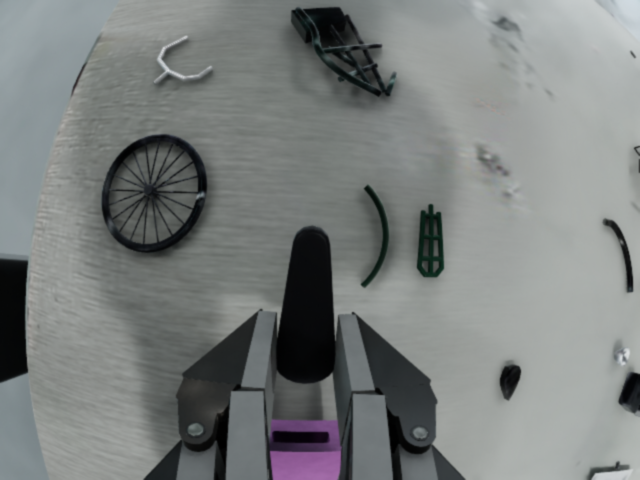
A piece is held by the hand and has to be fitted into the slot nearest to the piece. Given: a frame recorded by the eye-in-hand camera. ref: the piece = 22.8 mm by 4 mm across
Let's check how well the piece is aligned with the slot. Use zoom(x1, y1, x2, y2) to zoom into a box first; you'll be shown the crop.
zoom(200, 150, 530, 480)
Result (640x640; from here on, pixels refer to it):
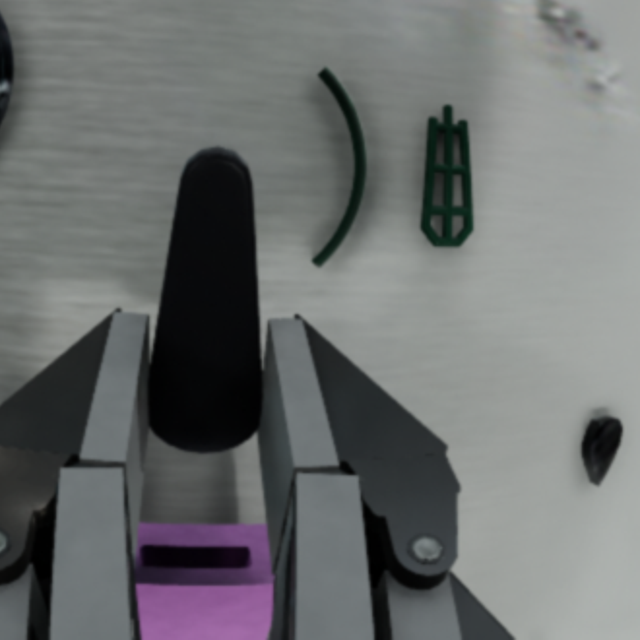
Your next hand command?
Tilt the piece's tail end 4° farther from the camera, pivoting on its leading end. Turn it 2° counterclockwise, as seen from its tail end. Move the piece 7.9 mm closer to the camera. Then slide it straight in.
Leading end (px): [202, 448]
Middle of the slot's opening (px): [195, 557]
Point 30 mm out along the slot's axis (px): [202, 473]
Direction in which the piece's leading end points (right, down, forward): [-0.06, 0.92, 0.39]
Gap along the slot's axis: 29.2 mm
